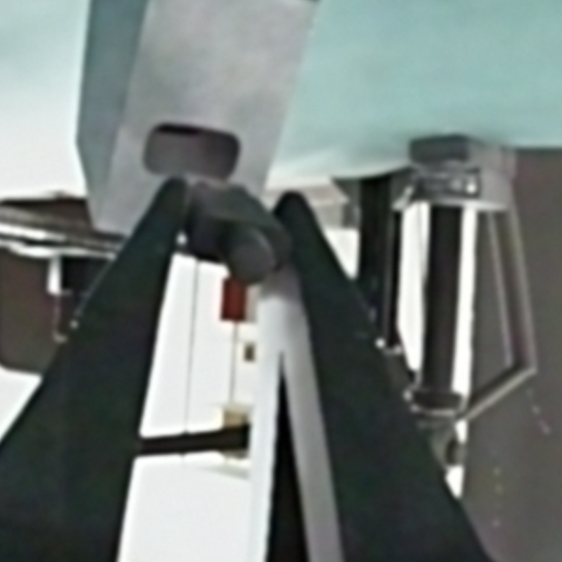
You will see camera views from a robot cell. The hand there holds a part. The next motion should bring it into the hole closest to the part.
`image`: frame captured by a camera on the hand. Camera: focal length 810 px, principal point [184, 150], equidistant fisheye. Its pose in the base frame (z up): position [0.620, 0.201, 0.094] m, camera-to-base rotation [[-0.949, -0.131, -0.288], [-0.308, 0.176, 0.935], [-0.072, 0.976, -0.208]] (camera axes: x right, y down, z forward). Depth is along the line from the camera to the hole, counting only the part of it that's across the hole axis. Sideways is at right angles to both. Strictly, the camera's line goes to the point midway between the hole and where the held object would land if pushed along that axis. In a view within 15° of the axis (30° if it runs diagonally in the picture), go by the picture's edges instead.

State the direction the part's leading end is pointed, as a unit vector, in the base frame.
[-0.15, 0.90, -0.40]
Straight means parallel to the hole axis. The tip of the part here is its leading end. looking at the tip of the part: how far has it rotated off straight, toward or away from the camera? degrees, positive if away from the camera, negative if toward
+13°
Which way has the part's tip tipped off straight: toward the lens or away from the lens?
Away from the lens, by 13°.
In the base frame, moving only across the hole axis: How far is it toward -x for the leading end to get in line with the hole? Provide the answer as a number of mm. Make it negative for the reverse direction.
-4
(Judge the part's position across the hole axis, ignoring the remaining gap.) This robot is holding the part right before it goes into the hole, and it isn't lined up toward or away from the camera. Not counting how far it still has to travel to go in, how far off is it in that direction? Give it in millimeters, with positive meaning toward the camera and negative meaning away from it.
-6 mm
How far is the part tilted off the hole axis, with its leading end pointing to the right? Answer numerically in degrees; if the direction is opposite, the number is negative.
0
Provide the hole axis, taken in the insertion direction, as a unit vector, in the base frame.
[0.00, 0.84, -0.55]
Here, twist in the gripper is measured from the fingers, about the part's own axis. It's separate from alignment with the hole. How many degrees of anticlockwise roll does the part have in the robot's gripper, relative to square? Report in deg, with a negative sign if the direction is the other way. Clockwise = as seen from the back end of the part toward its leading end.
-1
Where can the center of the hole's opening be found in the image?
[192, 153]
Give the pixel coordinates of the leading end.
[210, 190]
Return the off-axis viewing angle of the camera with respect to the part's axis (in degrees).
17°
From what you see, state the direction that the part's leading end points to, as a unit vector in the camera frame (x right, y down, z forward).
[-0.11, -0.21, 0.97]
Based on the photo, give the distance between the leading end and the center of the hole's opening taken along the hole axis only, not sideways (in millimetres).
4 mm
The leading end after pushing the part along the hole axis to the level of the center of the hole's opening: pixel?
[204, 181]
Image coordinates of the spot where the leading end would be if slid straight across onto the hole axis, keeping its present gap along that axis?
[197, 162]
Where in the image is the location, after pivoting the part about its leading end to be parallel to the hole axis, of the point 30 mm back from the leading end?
[262, 282]
